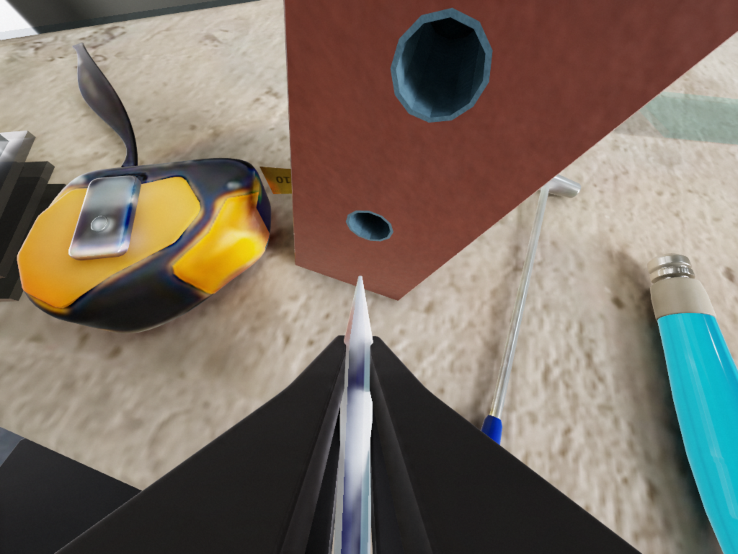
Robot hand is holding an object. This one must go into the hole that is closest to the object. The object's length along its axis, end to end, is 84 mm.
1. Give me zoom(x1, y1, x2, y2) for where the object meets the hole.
zoom(260, 150, 490, 380)
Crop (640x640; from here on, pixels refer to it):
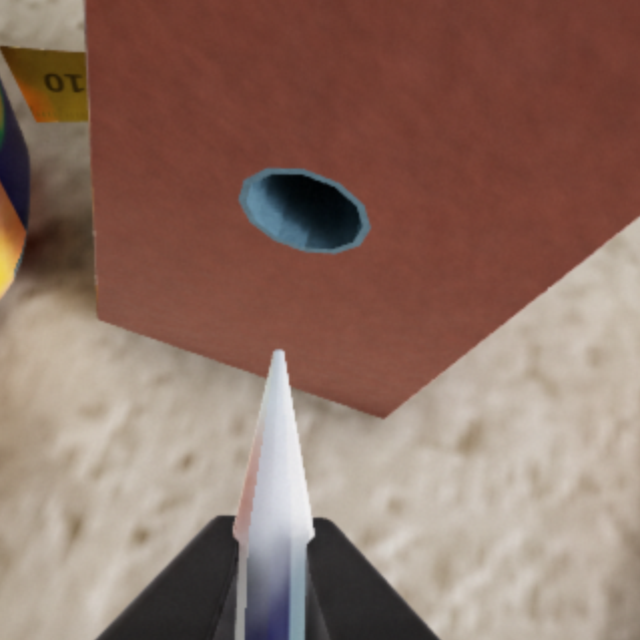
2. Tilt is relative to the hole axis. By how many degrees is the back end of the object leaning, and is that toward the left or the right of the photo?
15°, toward the right.
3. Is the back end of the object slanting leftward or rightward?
It slants rightward.
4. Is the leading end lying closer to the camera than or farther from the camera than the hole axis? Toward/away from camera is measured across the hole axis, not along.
Farther
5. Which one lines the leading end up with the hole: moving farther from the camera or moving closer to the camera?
Closer
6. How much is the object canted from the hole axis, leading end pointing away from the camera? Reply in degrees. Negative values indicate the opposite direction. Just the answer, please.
-5
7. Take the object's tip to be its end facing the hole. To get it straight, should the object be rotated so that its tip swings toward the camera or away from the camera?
Away from the camera
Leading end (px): x=278, y=351
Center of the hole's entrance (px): x=303, y=213
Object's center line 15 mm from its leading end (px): x=274, y=505
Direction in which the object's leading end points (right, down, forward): [0.02, -0.95, 0.31]
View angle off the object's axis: 72°
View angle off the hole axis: 55°
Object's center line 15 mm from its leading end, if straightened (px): x=233, y=496
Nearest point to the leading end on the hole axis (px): x=262, y=340
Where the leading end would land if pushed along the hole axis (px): x=317, y=226
